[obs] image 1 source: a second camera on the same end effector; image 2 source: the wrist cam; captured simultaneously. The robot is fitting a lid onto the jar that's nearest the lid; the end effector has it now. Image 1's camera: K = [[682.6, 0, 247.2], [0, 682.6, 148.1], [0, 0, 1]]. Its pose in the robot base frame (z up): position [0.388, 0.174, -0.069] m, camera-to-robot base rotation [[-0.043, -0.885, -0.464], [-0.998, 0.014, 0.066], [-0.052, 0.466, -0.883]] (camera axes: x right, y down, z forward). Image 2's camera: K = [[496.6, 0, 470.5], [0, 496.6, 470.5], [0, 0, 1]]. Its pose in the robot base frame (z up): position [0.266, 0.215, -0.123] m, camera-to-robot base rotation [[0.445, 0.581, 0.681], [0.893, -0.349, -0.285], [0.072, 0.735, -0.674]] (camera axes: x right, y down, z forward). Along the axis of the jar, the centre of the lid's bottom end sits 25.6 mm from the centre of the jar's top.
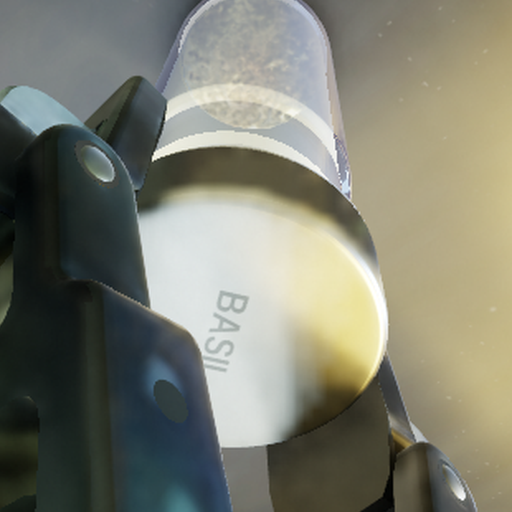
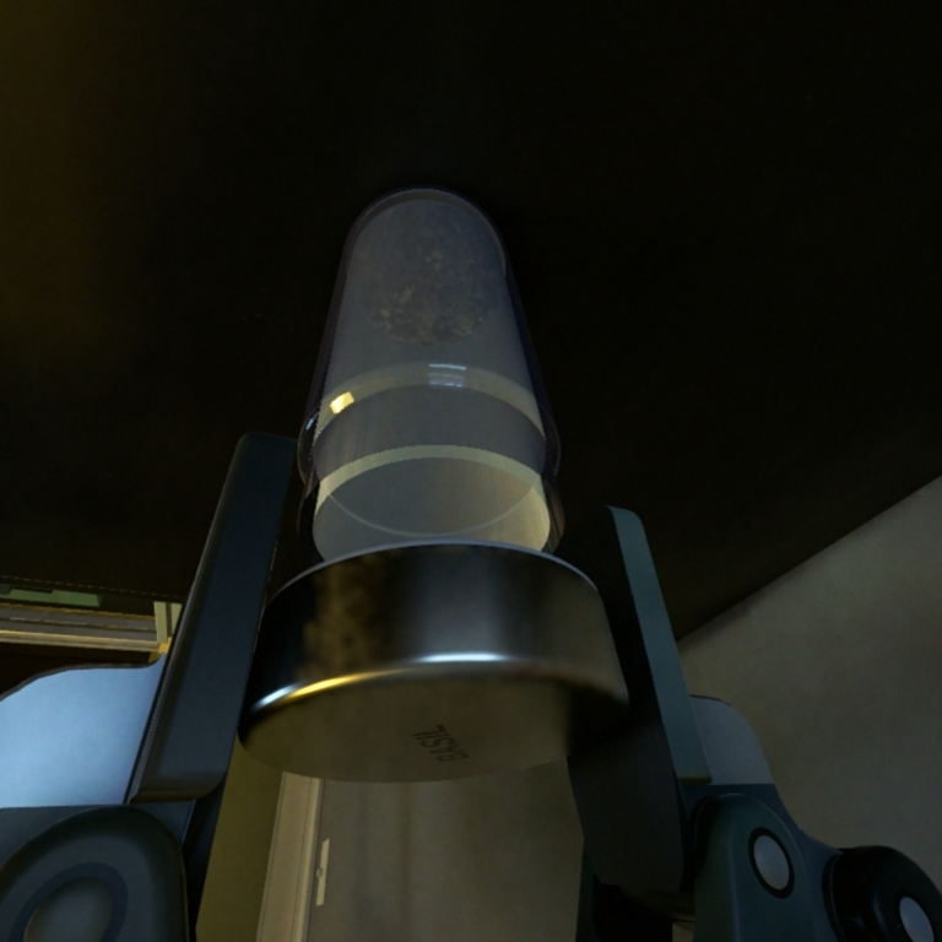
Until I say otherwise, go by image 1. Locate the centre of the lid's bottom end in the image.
(229, 274)
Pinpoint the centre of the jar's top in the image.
(235, 197)
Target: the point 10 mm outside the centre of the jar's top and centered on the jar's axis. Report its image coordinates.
(231, 227)
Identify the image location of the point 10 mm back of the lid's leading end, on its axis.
(224, 318)
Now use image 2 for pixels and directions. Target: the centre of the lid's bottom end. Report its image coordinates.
(436, 631)
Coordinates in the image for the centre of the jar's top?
(432, 479)
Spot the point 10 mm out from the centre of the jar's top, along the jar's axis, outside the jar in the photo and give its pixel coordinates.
(433, 527)
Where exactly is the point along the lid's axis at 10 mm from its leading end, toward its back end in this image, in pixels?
(439, 709)
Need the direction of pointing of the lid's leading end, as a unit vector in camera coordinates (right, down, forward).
[-0.08, -0.74, 0.67]
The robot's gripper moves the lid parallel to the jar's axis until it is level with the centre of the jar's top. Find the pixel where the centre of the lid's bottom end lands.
(433, 488)
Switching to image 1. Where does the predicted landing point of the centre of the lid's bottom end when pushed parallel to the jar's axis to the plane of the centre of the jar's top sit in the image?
(240, 187)
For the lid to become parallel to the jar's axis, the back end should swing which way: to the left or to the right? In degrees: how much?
0 degrees
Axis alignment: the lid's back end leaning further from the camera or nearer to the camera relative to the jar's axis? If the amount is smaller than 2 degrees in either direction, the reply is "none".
none
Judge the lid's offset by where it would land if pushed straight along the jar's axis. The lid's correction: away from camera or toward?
Away from the camera.
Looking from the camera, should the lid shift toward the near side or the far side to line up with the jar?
Far side
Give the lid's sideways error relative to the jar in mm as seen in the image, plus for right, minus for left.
+1 mm
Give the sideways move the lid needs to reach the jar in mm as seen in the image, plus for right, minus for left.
-1 mm
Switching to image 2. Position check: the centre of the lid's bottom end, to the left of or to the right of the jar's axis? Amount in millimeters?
0 mm
